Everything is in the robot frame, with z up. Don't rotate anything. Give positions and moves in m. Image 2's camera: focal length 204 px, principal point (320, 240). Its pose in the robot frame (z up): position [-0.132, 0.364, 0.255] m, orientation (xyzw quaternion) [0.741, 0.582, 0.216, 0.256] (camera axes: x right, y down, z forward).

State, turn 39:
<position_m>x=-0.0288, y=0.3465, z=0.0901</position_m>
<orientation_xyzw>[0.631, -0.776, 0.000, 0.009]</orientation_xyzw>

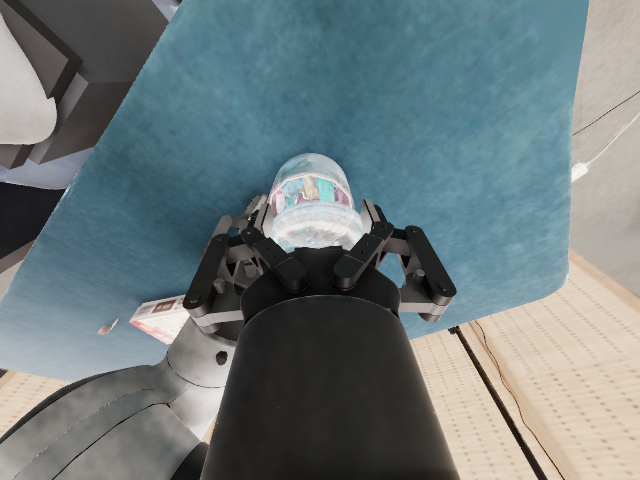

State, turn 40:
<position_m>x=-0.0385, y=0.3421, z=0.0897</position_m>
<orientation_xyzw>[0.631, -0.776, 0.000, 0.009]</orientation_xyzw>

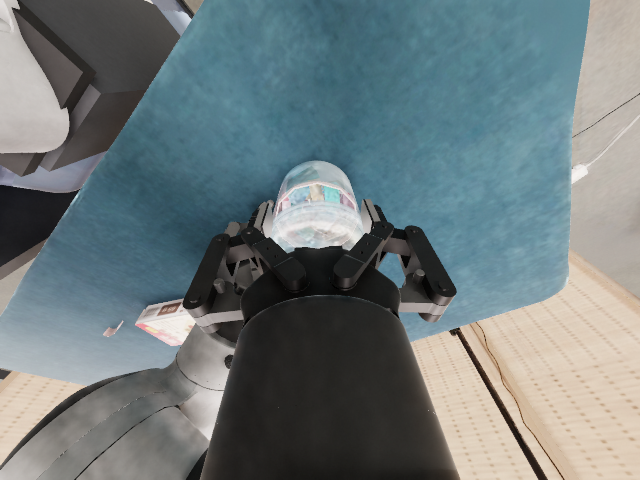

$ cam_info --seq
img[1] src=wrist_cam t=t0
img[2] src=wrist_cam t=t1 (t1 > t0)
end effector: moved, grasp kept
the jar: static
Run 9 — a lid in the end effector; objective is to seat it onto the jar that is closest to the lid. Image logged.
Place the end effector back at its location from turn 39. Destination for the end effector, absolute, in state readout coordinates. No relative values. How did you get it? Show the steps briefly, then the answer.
Now at x=-0.0385, y=0.3421, z=0.0897
Move by x=0.0097, y=0.0044, z=0.0004
x: -0.0385 + 0.0097 = -0.0288
y: 0.3421 + 0.0044 = 0.3465
z: 0.0897 + 0.0004 = 0.0901
Answer: x=-0.0288, y=0.3465, z=0.0901

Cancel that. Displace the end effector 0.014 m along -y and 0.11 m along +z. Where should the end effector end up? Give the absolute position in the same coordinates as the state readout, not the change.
x=-0.0385, y=0.3281, z=0.1997
